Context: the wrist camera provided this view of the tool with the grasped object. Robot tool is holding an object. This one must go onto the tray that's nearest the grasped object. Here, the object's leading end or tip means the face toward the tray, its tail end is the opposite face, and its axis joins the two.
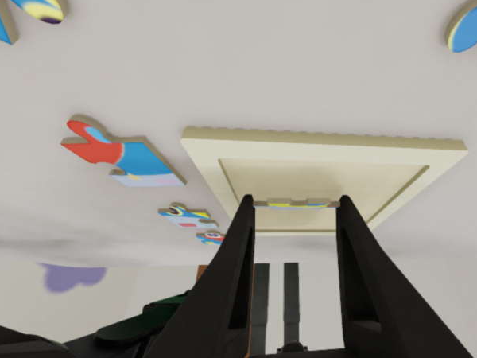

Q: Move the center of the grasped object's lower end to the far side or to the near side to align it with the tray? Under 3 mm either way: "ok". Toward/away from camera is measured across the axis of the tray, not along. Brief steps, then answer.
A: Leading end at (297, 202), tray at (314, 205)
Gap along the axis ≈ 5.4 mm
Pushed straight on, it lands at (296, 193)
Its miss has a component of 12.6 px to the near side
Scale that way ≈ 0.82 px/mm
Offset = 12.6 / 0.82 = 15.4 mm
So: far side

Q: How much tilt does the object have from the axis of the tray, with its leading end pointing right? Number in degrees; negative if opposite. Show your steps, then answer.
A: Leading end at (297, 202)
10 mm back along its center line: (297, 221)
If it were straight, that would be at (297, 219)
The difference has a component of 0.6 px left
At about 1.93 px/mm, that's 0.6 / 1.93 = 0.3 mm
Its tail end leans asin(0.3 / 10) = 2° that way, so its leading end points right
So: 2

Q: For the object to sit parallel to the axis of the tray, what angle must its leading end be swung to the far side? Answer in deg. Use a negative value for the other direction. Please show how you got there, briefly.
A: If it were straight, the object would be seen about 62° from end-on
It's seen about 82° from end-on
Its tail end leans 82 - 62 = 20° to the far side, so its leading end points to the near side
So: 20
